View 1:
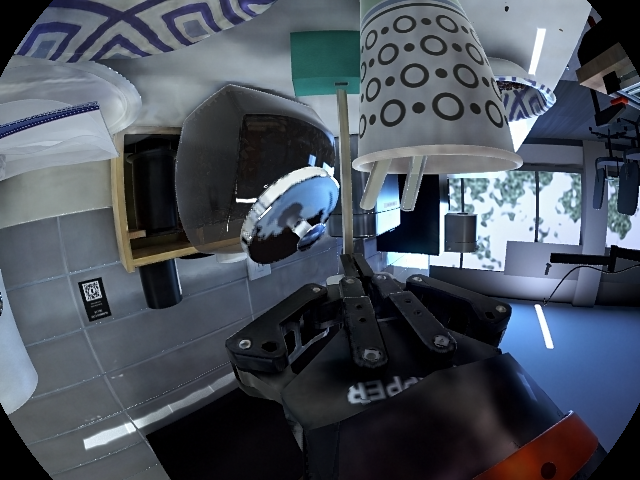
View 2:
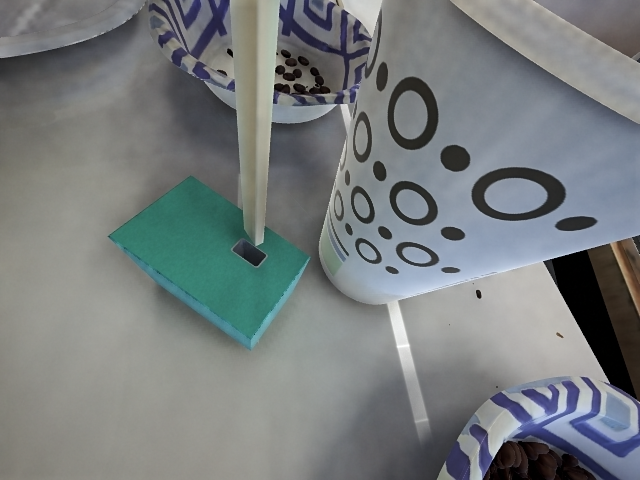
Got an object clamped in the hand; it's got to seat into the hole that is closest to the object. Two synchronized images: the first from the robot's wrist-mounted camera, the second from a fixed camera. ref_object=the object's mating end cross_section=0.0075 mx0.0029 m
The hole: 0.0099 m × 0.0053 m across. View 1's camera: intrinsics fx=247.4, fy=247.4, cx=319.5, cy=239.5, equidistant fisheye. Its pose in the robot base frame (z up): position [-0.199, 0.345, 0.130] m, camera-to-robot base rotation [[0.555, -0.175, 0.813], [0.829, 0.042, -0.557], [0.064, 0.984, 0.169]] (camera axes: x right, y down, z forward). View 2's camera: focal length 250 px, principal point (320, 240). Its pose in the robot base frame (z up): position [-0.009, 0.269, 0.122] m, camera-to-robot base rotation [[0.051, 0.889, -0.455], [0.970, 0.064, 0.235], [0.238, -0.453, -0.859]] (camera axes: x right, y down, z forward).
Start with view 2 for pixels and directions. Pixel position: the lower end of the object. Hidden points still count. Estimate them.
(253, 235)
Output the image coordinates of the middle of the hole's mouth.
(249, 252)
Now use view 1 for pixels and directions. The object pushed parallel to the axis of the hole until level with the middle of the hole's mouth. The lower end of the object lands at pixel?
(340, 82)
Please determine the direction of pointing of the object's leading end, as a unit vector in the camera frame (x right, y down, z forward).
[-0.04, -0.99, -0.15]
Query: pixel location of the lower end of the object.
(341, 90)
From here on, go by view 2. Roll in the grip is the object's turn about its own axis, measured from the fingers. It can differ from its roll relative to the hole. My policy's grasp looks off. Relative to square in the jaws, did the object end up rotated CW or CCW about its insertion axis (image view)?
CW
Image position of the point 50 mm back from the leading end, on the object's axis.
(255, 55)
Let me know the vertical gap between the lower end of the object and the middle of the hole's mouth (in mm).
6.9 mm
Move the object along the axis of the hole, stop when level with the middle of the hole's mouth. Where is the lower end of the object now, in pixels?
(253, 244)
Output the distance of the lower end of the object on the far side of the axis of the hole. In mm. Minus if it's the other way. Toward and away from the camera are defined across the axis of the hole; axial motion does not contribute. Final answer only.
+2.8
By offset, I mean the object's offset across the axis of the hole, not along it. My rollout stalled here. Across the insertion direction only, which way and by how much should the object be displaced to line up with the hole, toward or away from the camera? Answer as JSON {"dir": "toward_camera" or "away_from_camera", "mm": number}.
{"dir": "toward_camera", "mm": 2.8}
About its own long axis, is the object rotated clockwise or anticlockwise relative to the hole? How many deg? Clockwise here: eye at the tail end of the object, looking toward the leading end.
Clockwise, 22.4°
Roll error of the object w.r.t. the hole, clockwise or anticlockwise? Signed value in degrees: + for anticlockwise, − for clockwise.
-22.4
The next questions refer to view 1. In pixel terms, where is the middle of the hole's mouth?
(341, 83)
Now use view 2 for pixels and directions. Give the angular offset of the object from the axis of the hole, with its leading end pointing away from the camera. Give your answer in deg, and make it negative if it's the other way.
-1.9
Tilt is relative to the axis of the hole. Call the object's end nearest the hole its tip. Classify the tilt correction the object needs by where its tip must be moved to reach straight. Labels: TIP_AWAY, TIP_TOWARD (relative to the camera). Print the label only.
TIP_AWAY
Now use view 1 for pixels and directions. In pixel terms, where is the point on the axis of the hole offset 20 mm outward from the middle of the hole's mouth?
(343, 107)
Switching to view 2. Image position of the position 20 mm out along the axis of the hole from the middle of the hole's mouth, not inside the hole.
(249, 220)
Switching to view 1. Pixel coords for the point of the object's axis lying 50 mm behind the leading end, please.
(345, 155)
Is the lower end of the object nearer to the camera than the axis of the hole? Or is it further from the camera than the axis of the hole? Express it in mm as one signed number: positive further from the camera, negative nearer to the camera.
-3.1
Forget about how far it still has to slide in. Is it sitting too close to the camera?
Yes
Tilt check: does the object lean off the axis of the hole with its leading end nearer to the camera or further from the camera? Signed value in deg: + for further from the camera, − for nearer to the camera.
+1.5
